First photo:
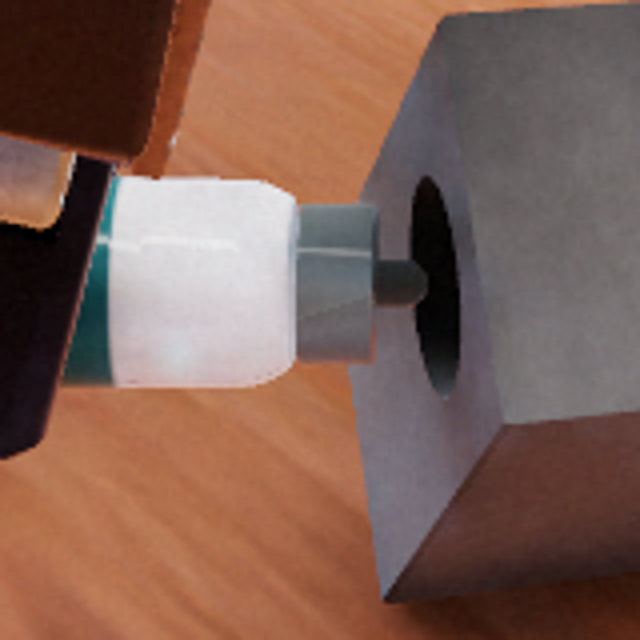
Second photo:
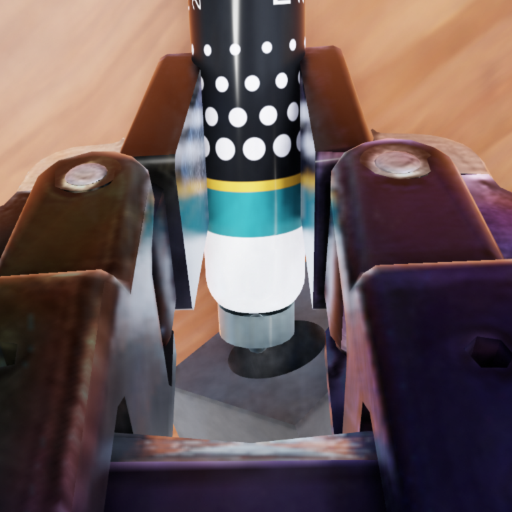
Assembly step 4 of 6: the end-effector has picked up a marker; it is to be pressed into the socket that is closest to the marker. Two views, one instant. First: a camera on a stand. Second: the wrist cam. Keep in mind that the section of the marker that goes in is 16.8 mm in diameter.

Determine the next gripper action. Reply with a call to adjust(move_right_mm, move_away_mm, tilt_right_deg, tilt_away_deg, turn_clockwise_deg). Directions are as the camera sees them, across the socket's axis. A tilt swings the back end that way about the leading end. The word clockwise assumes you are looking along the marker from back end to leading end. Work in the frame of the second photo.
adjust(3.4, 1.6, -15, 0, 0)
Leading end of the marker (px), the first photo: [427, 283]
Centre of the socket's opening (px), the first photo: [434, 286]
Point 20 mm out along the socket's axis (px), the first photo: [188, 310]
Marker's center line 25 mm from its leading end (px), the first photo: [113, 282]
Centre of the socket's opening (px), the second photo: [276, 347]
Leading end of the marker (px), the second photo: [257, 352]
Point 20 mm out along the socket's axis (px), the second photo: [242, 249]
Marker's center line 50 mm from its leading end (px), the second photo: [247, 52]
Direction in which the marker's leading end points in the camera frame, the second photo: [0.06, 0.92, 0.39]
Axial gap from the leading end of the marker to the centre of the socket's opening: 1.4 mm
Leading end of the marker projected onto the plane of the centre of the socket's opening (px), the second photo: [259, 358]
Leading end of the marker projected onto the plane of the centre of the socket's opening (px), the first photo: [444, 282]

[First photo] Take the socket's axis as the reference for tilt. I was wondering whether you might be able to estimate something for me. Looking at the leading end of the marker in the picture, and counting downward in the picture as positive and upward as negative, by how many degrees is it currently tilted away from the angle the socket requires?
+6°

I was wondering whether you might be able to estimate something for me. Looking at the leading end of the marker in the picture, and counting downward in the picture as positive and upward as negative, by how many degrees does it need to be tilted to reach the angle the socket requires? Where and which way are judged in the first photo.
-6°
